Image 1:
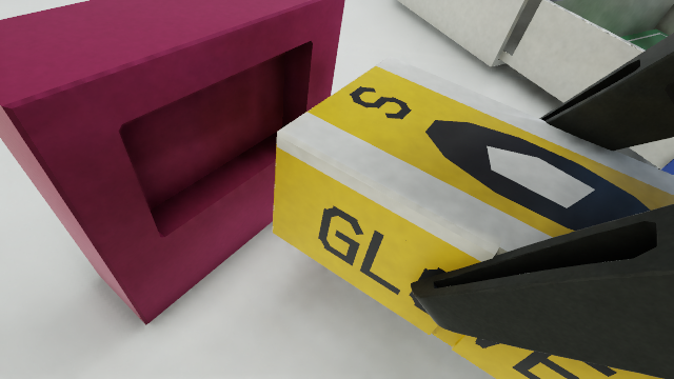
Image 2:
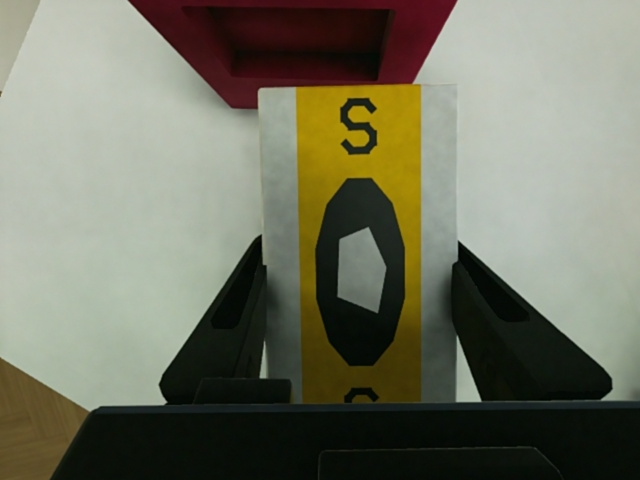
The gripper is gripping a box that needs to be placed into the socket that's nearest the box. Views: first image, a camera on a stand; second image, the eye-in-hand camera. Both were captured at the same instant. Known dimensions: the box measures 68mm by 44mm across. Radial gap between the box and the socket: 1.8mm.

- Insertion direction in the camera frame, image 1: [-0.78, -0.53, 0.32]
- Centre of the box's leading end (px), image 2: (351, 110)
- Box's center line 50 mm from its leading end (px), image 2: (353, 231)
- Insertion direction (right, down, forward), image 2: [0.06, -1.00, -0.07]
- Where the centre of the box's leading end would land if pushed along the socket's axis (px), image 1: (287, 111)
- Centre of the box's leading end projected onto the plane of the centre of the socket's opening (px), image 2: (355, 53)
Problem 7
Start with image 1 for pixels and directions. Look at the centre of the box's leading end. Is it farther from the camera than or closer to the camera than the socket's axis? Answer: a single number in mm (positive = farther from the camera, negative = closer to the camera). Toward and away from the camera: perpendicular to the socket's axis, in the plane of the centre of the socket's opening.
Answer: +16.9
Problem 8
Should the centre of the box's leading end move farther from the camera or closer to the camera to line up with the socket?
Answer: Closer
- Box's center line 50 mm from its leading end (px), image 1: (460, 205)
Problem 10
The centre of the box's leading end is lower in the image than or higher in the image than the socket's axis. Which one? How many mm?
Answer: Higher, 17.2 mm
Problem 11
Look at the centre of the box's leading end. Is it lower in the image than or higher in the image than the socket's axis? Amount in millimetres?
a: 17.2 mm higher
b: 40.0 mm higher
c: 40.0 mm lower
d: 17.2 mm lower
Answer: a
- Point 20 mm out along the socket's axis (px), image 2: (293, 101)
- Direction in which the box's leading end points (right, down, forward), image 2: [-0.02, -1.00, -0.05]
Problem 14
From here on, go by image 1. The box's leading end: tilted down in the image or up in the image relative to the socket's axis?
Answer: Down
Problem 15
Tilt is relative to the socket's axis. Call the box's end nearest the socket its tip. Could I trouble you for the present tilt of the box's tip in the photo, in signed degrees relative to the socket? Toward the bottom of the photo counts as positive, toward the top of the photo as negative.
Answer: +4°
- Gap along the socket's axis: 22.2 mm
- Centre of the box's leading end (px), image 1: (332, 139)
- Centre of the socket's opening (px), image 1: (239, 136)
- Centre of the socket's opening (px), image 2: (296, 50)
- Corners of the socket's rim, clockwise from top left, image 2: (178, 5), (397, 9), (377, 81), (231, 77)
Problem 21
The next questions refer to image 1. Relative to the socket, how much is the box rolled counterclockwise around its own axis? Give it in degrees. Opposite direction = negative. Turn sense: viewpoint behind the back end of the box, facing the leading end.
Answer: -3
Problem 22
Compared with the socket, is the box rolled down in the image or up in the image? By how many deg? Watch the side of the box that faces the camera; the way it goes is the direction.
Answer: Up, 3 deg
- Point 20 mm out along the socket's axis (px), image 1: (282, 166)
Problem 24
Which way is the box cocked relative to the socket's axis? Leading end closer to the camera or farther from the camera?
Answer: Closer
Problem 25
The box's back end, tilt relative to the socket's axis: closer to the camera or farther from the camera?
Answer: Farther
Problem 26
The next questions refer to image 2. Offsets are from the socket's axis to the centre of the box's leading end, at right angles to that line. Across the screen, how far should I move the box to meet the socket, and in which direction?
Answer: 24.2 mm to the left
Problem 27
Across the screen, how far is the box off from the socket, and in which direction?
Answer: 24.2 mm to the right
